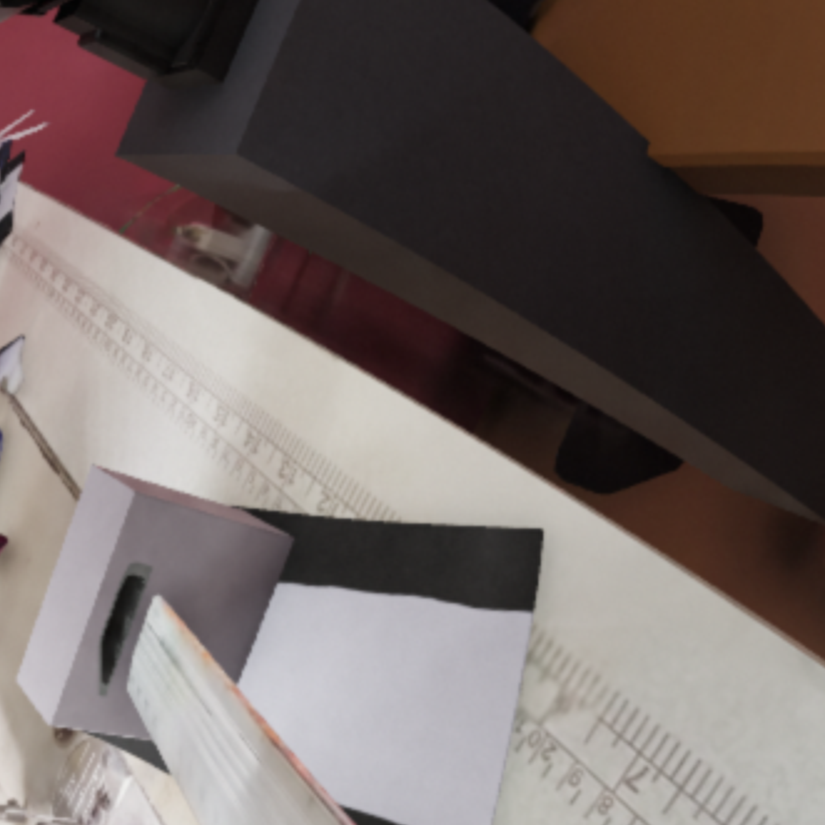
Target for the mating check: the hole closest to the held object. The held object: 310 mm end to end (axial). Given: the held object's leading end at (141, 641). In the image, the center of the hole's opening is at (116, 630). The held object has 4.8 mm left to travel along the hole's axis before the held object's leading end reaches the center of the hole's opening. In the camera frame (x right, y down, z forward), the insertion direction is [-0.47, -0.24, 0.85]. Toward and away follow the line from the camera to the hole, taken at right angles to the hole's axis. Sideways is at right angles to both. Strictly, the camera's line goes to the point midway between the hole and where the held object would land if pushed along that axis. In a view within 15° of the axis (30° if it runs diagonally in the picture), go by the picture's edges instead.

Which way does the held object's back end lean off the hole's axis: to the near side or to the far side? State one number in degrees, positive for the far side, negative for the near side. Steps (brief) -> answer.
If it were straight, the held object would be seen about 35° from end-on
It's seen about 21° from end-on
Its back end leans 35 - 21 = 14° to the near side, so its leading end points to the far side
Answer: -14

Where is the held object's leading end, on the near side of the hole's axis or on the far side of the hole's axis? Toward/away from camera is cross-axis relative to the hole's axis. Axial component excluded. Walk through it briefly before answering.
Leading end at (141, 641), hole at (116, 630)
Gap along the axis ≈ 4.8 mm
Pushed straight in, it lands at (134, 635)
Its miss has a component of 16.5 px to the far side
Scale that way ≈ 2.91 px/mm
Offset = 16.5 / 2.91 = 5.7 mm
Answer: Far side

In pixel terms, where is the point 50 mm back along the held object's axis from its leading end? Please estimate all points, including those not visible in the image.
(182, 706)

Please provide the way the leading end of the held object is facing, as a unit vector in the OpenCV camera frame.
[-0.25, -0.14, 0.96]

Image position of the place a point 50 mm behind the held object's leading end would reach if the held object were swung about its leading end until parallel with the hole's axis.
(228, 721)
